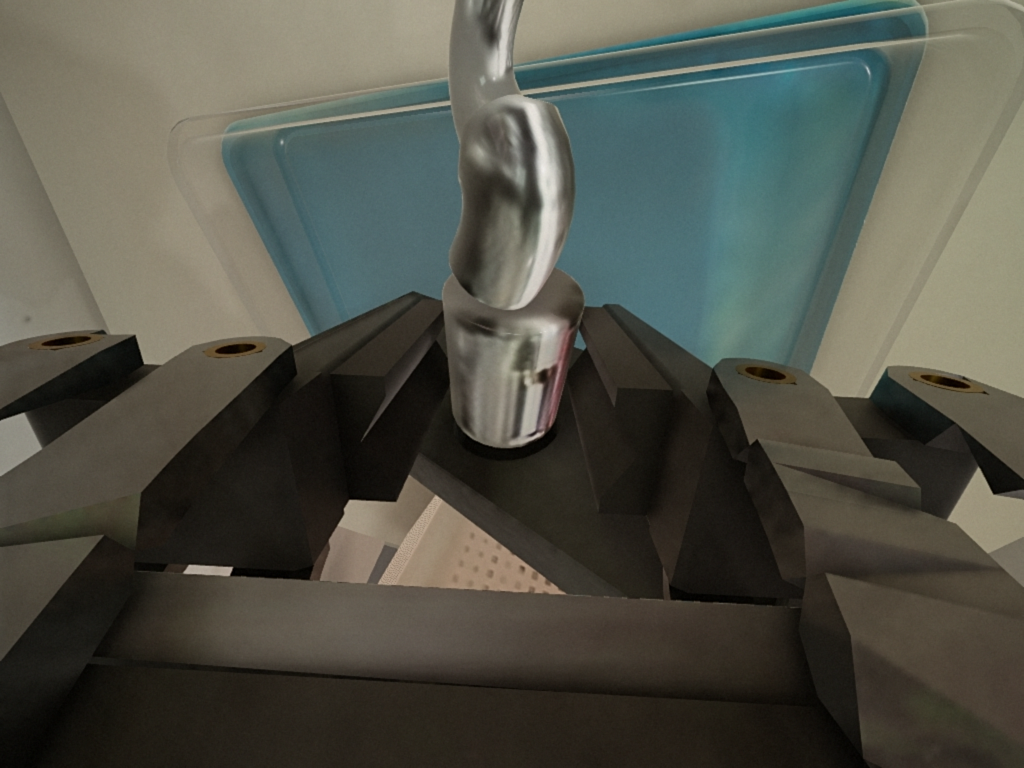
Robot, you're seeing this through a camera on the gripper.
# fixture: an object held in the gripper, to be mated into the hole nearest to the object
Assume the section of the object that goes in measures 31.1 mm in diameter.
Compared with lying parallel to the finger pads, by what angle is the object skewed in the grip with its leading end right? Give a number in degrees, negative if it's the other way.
-3
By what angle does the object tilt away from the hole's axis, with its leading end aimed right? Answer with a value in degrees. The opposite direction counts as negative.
-7
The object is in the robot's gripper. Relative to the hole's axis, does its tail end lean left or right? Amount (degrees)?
right, 7°
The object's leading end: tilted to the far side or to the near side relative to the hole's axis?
far side
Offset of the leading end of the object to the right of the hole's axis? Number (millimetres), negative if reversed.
-0.3
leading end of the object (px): (504, 405)
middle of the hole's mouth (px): (507, 420)
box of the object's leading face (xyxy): [451, 369, 556, 449]
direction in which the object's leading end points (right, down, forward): [-0.07, 0.69, 0.72]
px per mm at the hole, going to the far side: 2.2
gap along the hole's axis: 5.8 mm
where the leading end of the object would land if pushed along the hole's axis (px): (506, 420)
